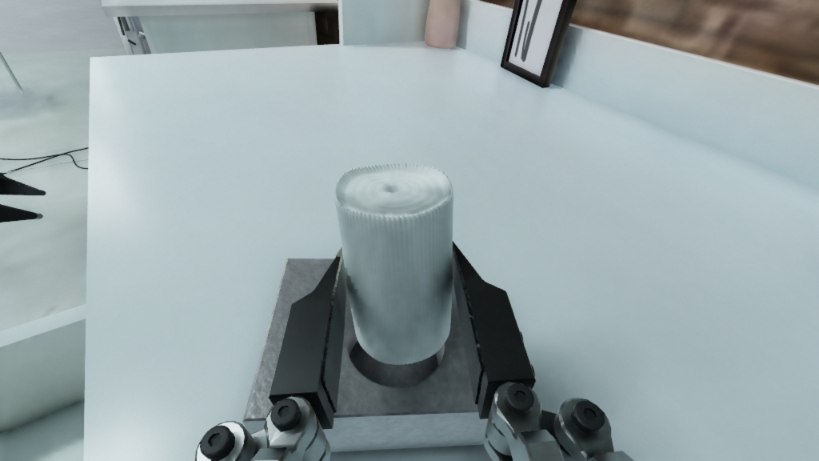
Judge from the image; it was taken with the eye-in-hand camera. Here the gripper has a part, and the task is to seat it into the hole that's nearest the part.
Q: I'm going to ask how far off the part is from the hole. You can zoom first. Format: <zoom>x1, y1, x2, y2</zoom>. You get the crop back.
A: <zoom>190, 50, 550, 410</zoom>
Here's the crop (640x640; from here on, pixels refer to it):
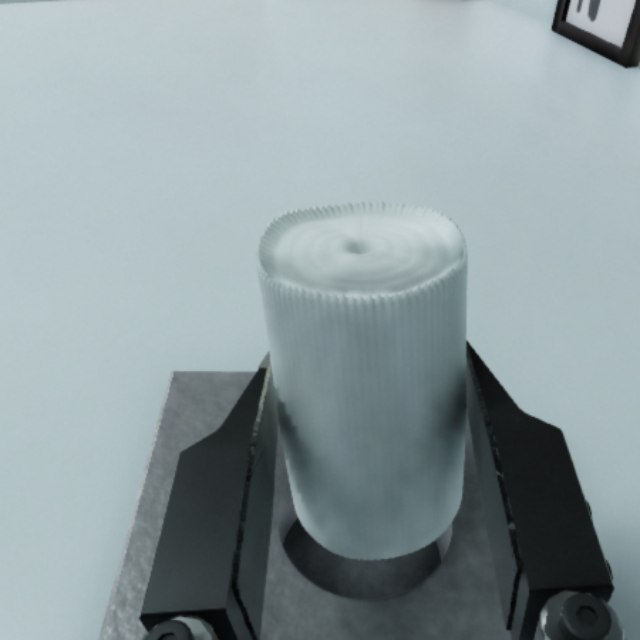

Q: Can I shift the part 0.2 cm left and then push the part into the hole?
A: No. Swing the part's tail end 7° right and 5° toward the camera, pivoting on its bottom. Then make that move, and slide it straight in.

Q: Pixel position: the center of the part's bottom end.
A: [377, 491]

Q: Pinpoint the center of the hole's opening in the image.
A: [365, 513]

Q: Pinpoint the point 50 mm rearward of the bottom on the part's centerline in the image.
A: [364, 304]

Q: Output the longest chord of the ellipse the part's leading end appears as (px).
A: 165 px

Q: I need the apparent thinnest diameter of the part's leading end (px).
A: 130 px

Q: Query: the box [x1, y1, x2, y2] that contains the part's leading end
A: [296, 433, 460, 564]

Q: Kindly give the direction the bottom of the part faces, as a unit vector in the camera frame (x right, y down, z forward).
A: [0.04, 0.83, 0.55]

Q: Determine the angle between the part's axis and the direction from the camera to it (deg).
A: 42°

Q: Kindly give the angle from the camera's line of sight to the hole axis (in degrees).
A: 34°

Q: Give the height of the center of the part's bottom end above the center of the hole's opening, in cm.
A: 0.8 cm

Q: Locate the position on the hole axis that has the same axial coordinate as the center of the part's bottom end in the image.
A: [368, 492]

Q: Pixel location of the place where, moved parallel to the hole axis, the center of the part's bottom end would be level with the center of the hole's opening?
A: [375, 512]
